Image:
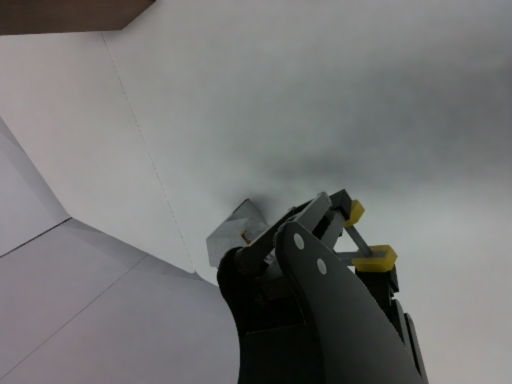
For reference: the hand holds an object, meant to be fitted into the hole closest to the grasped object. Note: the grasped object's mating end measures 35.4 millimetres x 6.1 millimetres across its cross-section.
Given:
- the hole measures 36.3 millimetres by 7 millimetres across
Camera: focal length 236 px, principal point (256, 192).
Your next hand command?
Swing the object's rear end 3.5 deg toward the bottom of the picture and 2.3 deg to the far side, pivoting on its leading end. Move the object 2.1 mm to the far side. Then push it straight in.
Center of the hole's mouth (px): (254, 248)
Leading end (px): (254, 248)
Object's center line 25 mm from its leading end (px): (269, 246)
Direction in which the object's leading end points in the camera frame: [-0.48, 0.25, 0.84]
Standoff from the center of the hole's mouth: 2.8 mm
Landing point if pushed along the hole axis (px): (252, 248)
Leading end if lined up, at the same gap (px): (256, 248)
